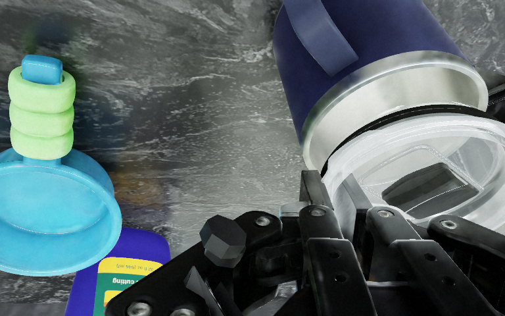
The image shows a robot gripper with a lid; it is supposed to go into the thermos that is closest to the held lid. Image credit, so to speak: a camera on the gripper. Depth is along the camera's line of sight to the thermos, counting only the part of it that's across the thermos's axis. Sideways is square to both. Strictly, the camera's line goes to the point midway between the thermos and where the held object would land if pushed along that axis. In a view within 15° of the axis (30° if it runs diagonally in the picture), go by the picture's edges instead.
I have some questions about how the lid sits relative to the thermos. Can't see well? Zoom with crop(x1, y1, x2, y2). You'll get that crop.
crop(190, 0, 500, 310)
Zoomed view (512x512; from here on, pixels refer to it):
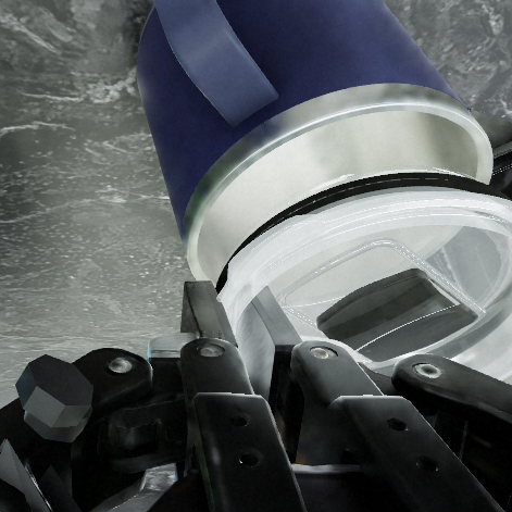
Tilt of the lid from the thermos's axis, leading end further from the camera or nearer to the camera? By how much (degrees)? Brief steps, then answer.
If it were straight, the lid would be seen about 60° from end-on
It's seen about 50° from end-on
Its tail end leans 60 - 50 = 10° nearer to the camera, so its leading end points further from the camera
=> 10 degrees further
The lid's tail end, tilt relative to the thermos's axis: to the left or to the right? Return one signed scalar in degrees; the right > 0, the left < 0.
-3
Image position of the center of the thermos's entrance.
(335, 226)
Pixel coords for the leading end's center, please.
(358, 276)
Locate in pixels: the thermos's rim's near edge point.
(293, 139)
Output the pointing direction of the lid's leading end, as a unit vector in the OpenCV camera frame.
[0.00, -0.71, 0.71]
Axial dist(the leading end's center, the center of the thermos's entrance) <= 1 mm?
No
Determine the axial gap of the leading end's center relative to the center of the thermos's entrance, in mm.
18.5
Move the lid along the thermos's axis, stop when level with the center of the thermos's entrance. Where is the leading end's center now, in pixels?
(334, 227)
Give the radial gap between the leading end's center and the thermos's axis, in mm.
0.6
